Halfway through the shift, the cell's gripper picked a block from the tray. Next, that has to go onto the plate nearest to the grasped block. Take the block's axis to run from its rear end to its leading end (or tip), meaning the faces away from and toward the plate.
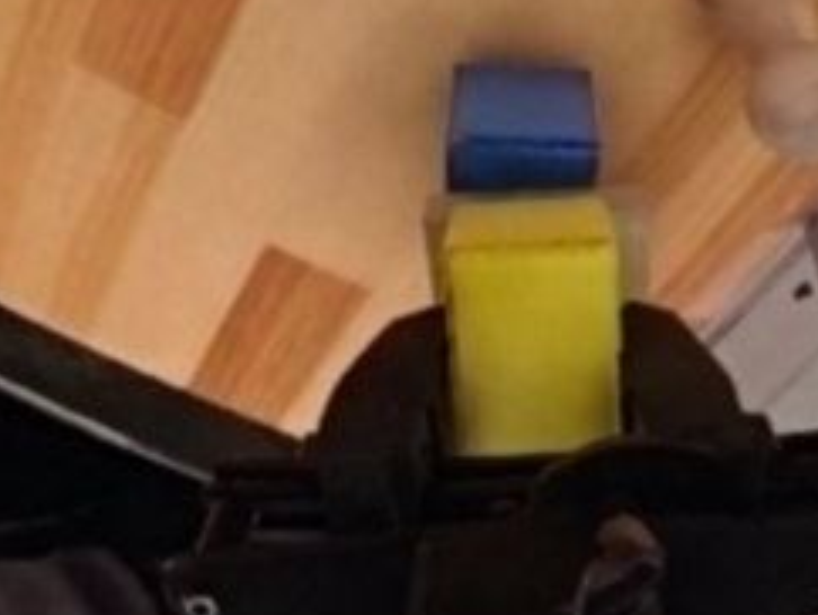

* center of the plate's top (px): (541, 304)
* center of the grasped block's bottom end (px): (538, 350)
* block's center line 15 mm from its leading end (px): (538, 382)
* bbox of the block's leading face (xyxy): [452, 193, 617, 489]
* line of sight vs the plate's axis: 43°
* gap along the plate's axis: 12.5 mm
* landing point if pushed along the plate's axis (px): (537, 306)
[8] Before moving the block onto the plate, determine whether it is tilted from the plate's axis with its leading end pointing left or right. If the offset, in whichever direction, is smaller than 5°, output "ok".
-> ok
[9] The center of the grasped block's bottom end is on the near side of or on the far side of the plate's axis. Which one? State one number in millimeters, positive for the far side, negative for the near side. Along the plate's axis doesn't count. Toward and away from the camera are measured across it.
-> 0.3
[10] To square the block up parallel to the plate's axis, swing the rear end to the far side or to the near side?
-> far side
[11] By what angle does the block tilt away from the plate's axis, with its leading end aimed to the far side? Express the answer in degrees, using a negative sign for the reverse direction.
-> 23
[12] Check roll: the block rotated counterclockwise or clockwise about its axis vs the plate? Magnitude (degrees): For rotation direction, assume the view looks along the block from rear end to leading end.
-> 1° counterclockwise
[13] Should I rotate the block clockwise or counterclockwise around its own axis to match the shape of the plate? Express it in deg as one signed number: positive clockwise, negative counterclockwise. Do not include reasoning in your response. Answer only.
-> 1
